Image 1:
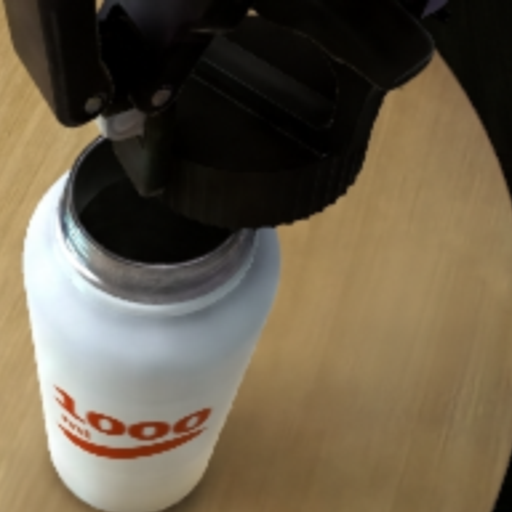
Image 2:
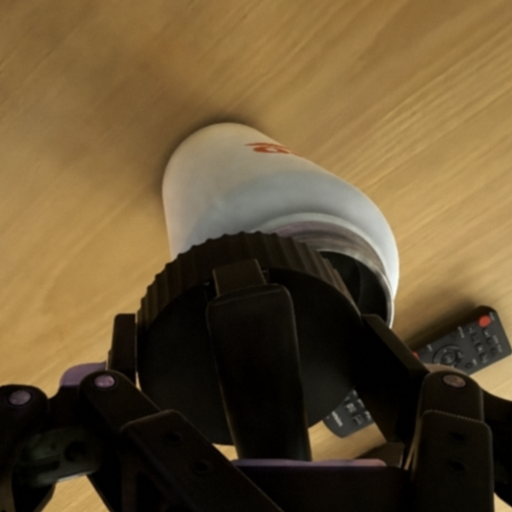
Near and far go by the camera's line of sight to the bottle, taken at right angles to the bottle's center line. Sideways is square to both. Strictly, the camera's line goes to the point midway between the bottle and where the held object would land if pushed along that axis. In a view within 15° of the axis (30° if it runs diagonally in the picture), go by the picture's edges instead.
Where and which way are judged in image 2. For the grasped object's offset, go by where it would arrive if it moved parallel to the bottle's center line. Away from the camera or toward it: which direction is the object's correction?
Away from the camera.
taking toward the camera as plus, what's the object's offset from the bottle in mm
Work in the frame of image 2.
+17 mm
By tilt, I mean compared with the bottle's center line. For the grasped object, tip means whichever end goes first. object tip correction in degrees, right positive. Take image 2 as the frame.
-5
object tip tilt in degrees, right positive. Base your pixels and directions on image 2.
5
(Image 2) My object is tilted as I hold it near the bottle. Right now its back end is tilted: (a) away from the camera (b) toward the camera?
a
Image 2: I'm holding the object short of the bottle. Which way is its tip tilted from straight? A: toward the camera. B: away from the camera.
A
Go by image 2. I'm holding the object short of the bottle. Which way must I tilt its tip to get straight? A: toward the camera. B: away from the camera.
B
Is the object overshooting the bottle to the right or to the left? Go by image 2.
left
